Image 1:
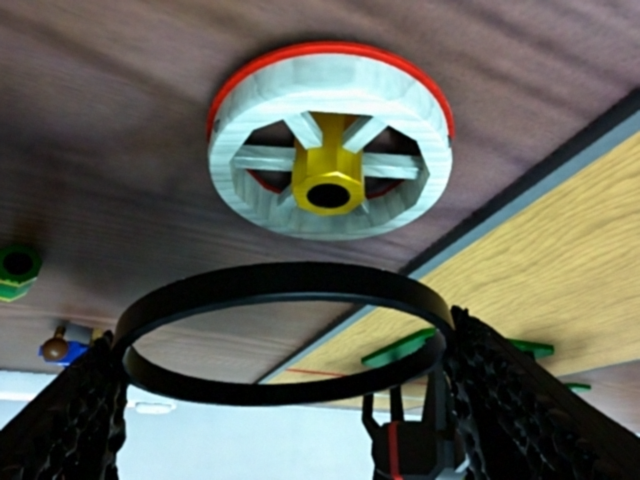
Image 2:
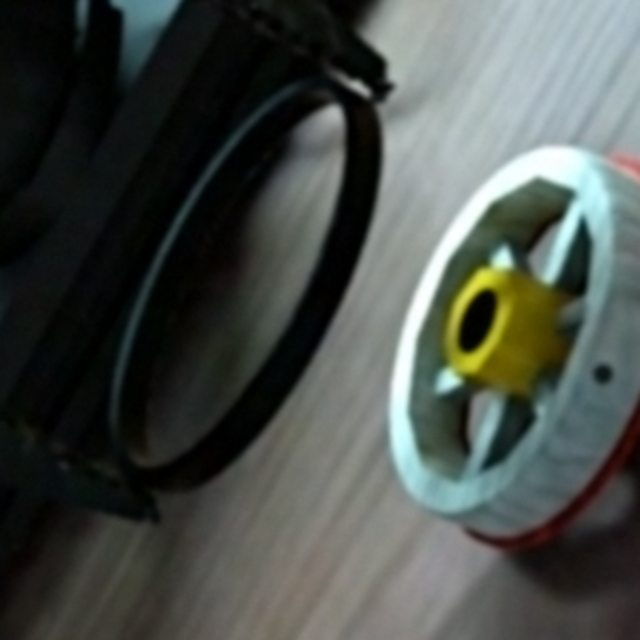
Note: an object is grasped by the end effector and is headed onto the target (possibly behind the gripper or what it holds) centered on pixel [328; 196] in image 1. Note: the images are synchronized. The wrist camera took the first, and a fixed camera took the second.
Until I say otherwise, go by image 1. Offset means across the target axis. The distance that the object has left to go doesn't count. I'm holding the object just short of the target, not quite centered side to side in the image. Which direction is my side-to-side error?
Leftward.

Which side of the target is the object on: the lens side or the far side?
the far side

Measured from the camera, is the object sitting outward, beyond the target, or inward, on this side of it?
Outward

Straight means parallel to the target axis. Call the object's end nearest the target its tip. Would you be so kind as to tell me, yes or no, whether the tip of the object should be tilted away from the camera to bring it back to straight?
No

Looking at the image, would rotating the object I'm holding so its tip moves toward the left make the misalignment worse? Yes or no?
Yes

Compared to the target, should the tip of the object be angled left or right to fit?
Right.
